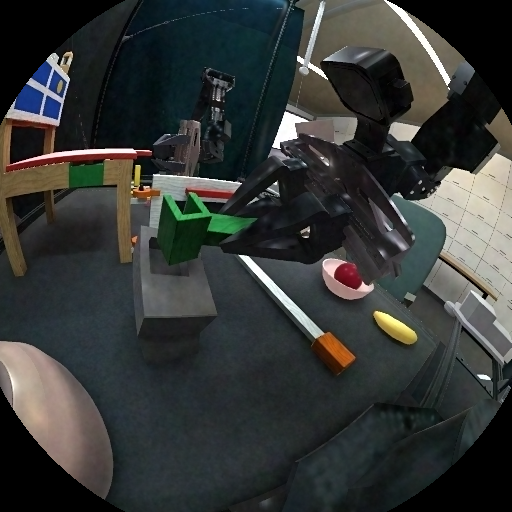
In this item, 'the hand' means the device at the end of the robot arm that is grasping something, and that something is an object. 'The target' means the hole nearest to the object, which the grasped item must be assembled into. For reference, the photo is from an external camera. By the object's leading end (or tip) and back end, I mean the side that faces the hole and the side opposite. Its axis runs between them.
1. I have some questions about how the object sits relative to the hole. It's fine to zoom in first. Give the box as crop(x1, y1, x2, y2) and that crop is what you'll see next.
crop(120, 180, 240, 300)
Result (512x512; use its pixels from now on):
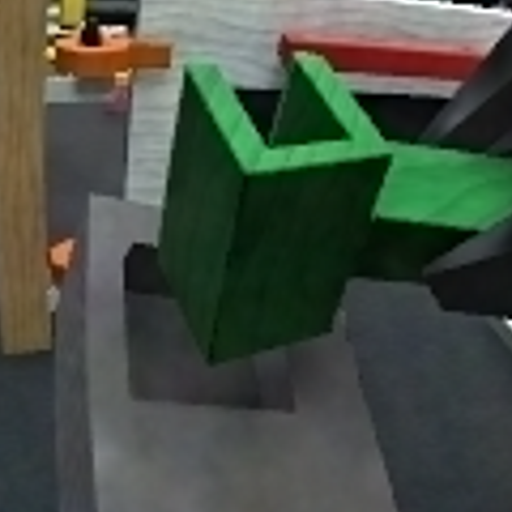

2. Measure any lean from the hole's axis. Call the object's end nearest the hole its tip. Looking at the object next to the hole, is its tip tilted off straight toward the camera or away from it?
Its tip is tilted off away from the camera.

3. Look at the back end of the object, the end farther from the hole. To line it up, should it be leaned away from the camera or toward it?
Away

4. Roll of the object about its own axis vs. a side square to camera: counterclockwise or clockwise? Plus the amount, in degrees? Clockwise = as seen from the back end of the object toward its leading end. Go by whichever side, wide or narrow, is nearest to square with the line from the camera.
counterclockwise, 32.2°

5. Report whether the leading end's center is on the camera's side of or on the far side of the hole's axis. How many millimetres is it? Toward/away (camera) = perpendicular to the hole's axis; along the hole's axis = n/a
far side, 7.2 mm

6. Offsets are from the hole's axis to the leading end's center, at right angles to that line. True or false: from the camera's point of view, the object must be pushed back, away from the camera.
False

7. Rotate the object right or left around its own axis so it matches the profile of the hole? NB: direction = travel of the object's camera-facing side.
left

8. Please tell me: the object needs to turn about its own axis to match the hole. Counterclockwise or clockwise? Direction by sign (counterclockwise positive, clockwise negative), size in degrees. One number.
-16.5

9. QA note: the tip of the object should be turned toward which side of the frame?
Left

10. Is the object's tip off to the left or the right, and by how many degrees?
The right, 10.0°

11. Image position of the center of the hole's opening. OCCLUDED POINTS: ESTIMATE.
[204, 324]

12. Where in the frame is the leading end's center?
[237, 289]

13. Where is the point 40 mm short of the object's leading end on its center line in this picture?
[283, 100]

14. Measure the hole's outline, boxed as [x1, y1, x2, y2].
[122, 240, 297, 412]

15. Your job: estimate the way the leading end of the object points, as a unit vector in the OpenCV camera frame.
[-0.42, 0.64, 0.64]

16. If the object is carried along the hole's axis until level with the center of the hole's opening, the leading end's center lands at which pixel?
[230, 304]

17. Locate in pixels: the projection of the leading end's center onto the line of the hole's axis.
[211, 309]

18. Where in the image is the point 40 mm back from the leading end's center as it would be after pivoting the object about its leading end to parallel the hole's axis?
[332, 110]
